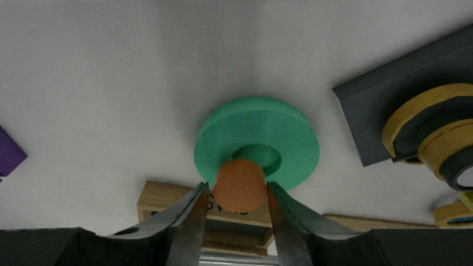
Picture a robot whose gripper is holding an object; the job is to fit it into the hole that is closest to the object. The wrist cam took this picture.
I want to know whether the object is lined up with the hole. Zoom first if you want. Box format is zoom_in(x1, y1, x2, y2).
zoom_in(160, 90, 300, 230)
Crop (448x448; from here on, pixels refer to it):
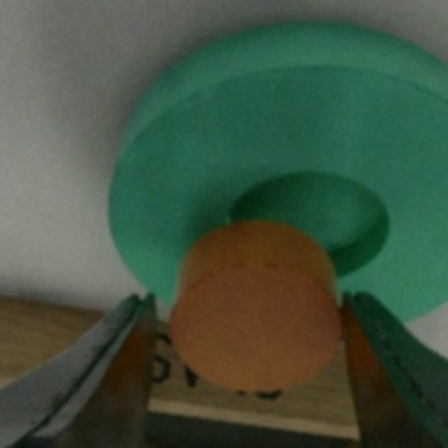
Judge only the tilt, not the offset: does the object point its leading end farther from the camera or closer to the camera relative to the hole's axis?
Farther
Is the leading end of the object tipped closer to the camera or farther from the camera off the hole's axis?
Farther
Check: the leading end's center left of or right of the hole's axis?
Left
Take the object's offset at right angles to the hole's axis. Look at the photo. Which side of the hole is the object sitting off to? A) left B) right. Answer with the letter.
A
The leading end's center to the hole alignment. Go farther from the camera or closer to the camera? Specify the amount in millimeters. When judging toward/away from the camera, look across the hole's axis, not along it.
Closer, 8.4 mm
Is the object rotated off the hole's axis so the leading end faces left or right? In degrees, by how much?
Left, 1°
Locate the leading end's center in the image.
[256, 284]
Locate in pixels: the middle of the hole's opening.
[306, 231]
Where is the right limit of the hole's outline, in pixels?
[389, 230]
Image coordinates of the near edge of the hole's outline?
[307, 171]
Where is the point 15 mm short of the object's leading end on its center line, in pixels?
[256, 332]
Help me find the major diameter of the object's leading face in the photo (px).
159 px
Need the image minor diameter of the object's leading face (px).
122 px
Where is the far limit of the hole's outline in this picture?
[306, 282]
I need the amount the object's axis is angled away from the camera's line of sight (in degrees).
41°
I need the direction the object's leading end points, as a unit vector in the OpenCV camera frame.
[0.01, -0.48, 0.88]
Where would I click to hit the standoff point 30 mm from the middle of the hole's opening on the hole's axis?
[313, 346]
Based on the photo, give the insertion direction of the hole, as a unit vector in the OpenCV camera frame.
[0.02, -0.64, 0.77]
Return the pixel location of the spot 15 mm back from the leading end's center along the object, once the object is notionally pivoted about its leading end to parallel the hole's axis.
[255, 341]
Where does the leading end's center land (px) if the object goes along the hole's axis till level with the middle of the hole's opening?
[256, 256]
